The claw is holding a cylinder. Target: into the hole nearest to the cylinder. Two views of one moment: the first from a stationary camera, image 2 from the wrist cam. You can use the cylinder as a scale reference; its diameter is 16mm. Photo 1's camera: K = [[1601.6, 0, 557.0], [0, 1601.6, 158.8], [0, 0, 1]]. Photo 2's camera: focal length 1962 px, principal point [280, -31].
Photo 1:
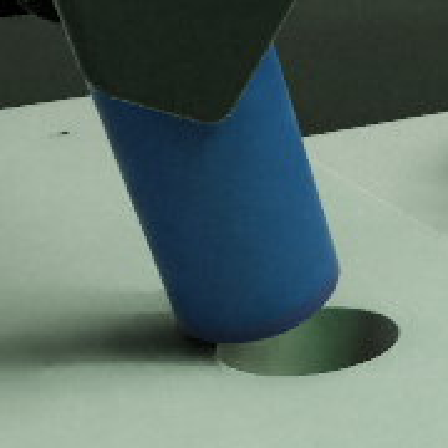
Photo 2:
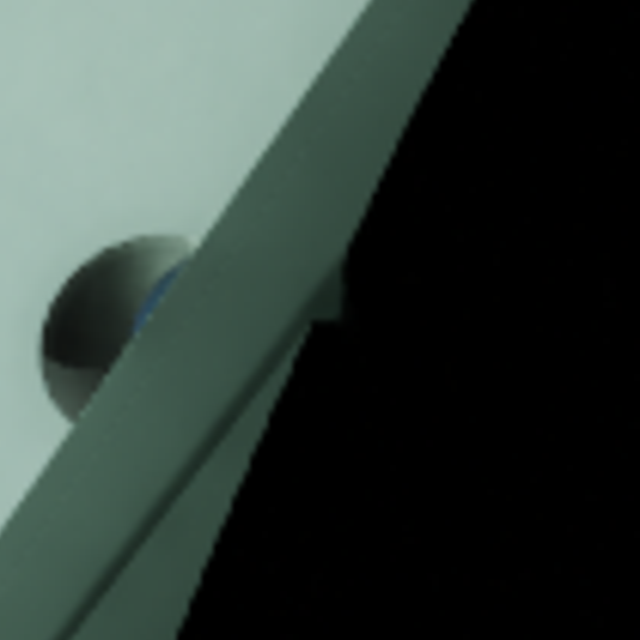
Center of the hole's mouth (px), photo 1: [308, 338]
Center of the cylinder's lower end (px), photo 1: [258, 291]
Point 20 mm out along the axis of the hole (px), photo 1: [288, 132]
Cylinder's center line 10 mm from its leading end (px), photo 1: [230, 206]
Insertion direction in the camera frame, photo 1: [0.05, 0.96, 0.27]
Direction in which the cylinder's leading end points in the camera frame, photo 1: [0.16, 0.81, 0.56]
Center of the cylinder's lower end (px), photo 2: [234, 352]
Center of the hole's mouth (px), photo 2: [151, 340]
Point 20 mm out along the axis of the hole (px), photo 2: [233, 459]
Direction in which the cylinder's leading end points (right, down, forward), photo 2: [-0.27, 0.12, 0.96]
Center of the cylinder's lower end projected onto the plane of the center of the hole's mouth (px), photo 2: [218, 330]
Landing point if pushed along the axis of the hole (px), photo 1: [262, 331]

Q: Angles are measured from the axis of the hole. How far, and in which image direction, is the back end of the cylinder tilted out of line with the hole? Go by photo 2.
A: 3° to the left

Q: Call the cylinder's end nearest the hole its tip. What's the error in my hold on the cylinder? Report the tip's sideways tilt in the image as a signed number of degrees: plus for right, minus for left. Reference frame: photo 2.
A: 3°

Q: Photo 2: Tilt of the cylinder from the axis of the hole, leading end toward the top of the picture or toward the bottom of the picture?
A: Down

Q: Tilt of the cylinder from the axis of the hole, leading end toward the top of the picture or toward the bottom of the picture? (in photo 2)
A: Down

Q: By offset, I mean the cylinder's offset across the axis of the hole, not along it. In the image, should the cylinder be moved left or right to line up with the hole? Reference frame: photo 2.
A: Left

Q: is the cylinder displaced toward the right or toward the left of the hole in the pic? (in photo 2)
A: toward the right

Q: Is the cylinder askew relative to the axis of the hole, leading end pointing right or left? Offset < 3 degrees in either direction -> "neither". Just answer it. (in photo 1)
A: Right

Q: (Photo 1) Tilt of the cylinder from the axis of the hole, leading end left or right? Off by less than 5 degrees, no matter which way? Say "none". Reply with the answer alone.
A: Right

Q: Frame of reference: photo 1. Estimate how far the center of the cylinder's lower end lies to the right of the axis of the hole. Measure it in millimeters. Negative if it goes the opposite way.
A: -4.1

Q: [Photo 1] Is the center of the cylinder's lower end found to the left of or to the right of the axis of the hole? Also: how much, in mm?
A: 4.1 mm left
